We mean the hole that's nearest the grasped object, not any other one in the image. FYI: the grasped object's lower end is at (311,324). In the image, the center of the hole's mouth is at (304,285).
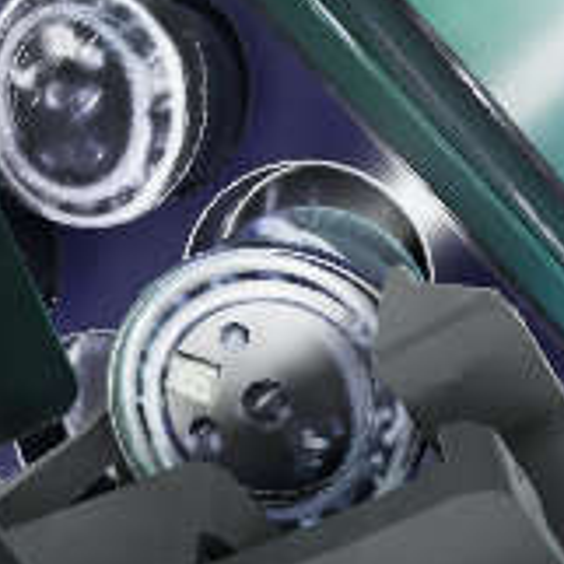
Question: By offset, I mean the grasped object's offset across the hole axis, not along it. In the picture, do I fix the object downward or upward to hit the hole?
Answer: Fix it upward in the picture.

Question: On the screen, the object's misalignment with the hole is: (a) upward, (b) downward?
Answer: (b) downward

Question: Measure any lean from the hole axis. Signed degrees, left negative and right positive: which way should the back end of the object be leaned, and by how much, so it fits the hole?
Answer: -2°

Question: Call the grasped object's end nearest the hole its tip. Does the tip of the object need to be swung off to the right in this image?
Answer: Yes.

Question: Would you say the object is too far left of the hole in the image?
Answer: No

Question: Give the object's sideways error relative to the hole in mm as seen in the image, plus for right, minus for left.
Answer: +3.6 mm

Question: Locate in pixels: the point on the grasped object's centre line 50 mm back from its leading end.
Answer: (281,376)

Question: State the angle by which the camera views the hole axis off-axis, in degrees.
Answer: 16°

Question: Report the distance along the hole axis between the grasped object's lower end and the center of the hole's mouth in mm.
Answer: Unclear at this size: probably 4 to 32 mm. A closer look would help.

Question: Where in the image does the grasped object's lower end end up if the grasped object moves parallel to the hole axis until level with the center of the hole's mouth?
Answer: (315,318)

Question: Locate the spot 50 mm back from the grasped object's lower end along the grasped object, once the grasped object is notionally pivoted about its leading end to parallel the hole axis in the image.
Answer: (274,377)
